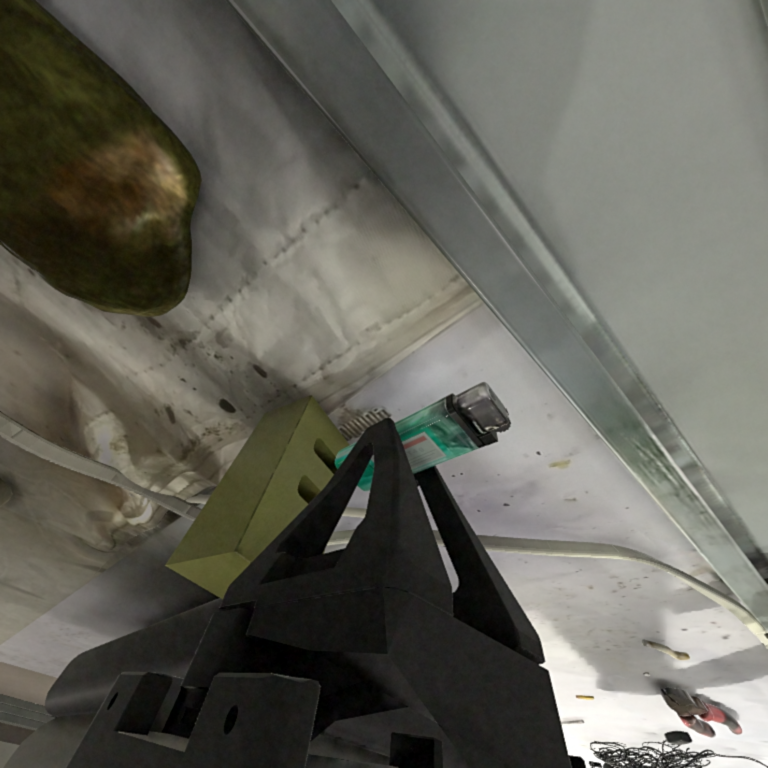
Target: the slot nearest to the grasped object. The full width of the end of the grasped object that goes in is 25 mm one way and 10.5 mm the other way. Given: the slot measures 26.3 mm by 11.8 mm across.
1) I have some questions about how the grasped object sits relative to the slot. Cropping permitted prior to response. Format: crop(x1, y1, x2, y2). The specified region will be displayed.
crop(270, 320, 590, 640)
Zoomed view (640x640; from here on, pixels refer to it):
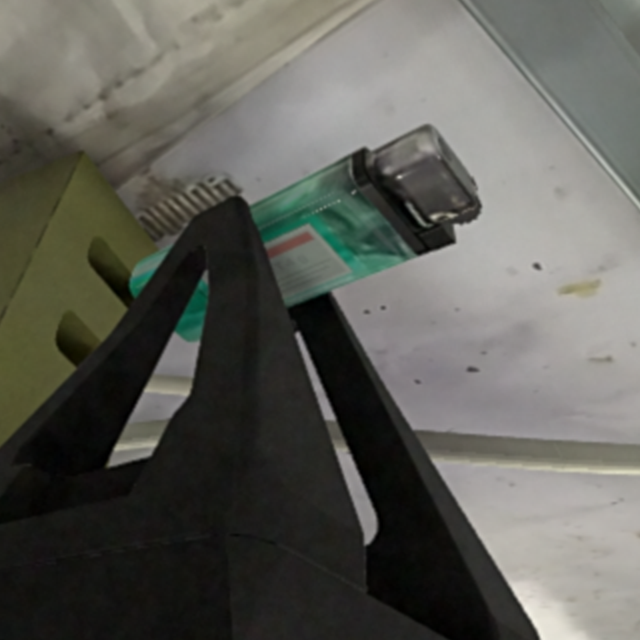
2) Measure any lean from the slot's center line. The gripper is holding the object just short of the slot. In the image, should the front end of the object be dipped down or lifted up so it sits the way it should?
up
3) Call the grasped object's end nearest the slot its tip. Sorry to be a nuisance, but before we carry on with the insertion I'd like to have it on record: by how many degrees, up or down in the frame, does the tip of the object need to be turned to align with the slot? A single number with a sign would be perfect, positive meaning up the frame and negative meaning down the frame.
+6°
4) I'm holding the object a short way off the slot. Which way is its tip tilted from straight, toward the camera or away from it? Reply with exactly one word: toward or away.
away
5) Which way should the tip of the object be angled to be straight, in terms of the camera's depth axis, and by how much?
Toward the camera, 12°
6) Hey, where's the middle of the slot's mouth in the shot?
(88, 353)
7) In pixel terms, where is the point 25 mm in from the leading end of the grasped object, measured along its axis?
(240, 269)
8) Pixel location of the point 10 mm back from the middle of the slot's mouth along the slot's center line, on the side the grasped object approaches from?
(120, 345)
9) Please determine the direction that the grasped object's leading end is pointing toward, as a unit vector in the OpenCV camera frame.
[-0.75, 0.45, 0.48]
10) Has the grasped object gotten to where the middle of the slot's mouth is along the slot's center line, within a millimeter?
no
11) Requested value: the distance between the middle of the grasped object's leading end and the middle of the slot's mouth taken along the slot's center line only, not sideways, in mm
26.0 mm
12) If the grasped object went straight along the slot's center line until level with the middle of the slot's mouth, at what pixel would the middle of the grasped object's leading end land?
(81, 326)
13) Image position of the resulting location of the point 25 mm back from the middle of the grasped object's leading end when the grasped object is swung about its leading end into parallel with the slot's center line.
(254, 278)
